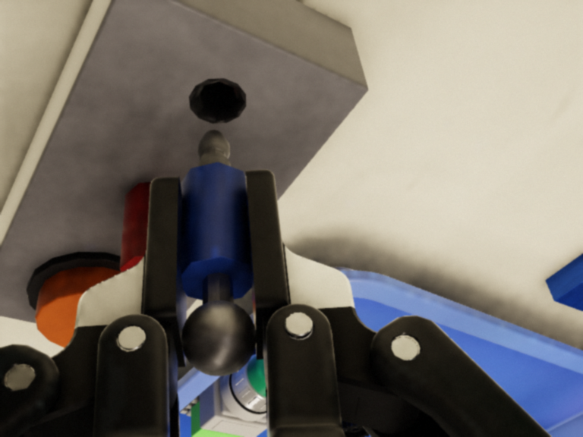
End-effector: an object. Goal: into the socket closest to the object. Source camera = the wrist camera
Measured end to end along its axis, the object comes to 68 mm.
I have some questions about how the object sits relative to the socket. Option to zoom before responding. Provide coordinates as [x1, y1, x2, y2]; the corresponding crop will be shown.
[120, 10, 340, 230]
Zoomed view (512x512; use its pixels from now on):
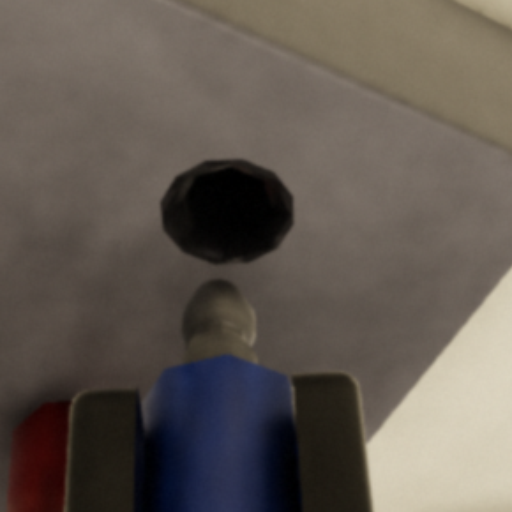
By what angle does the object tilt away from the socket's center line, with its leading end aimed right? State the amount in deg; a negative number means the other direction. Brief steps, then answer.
Leading end at (217, 294)
30 mm back along its center line: (223, 499)
If it were straight, that would be at (226, 498)
The difference has a component of 2.9 px left
At about 10.21 px/mm, that's 2.9 / 10.21 = 0.3 mm
Its rear end leans asin(0.3 / 30) = 1° that way, so its leading end points right
Final answer: +1
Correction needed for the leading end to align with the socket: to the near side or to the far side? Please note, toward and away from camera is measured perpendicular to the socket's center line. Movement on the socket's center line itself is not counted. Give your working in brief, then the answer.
Leading end at (217, 294), socket at (227, 213)
Gap along the axis ≈ 11.2 mm
Pushed straight in, it lands at (215, 230)
Its miss has a component of 16.3 px to the far side
Scale that way ≈ 6.85 px/mm
Offset = 16.3 / 6.85 = 2.4 mm
Final answer: Near side
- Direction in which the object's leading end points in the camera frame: [-0.09, -0.75, 0.65]
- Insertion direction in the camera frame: [-0.10, -0.75, 0.66]
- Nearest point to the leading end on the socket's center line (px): (231, 278)
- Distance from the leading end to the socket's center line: 2.8 mm
